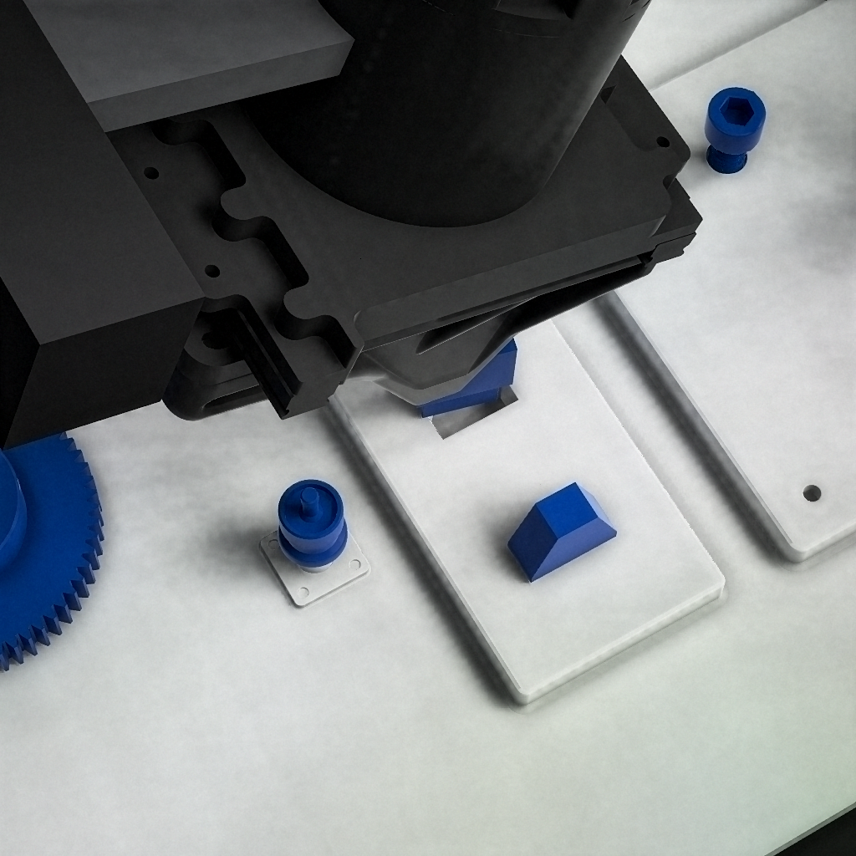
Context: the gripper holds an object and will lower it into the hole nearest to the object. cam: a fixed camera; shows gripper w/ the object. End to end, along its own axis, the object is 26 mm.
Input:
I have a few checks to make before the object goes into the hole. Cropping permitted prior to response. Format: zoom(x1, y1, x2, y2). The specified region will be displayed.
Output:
zoom(280, 270, 520, 510)
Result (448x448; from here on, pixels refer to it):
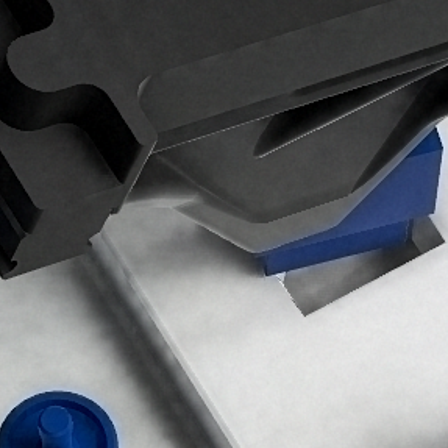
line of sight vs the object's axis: 25.9°
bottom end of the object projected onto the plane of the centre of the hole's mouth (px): [326, 230]
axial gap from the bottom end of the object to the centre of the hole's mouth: 0.5 mm
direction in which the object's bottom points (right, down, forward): [-0.03, 0.42, 0.91]
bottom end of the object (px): [326, 228]

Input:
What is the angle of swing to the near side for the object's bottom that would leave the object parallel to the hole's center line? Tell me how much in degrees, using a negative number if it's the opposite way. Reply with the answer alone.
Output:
-0.5

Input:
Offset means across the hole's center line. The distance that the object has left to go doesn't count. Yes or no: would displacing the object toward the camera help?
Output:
Yes

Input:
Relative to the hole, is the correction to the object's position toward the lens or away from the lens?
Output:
Toward the lens
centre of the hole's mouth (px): [352, 243]
